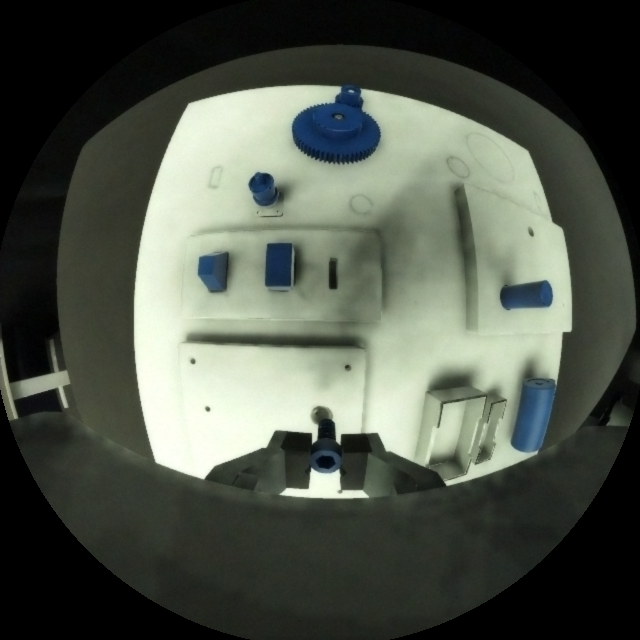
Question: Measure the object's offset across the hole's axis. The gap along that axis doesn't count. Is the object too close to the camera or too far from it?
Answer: Too close

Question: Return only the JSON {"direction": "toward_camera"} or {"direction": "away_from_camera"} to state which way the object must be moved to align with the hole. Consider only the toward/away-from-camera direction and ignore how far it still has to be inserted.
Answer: {"direction": "away_from_camera"}

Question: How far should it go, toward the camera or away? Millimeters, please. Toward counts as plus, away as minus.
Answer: -4.1 mm

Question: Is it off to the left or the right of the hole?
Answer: right

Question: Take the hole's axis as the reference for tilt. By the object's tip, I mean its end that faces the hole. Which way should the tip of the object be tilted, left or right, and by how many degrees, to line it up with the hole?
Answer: Left, 4.9 degrees

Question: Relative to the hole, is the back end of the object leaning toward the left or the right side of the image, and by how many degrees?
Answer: Toward the left side, 4.9 degrees

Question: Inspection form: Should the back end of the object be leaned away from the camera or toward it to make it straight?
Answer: The back end should be leaned 3.4° toward the camera.

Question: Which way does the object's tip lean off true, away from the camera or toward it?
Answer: Toward

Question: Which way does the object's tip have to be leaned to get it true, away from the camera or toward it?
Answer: Away
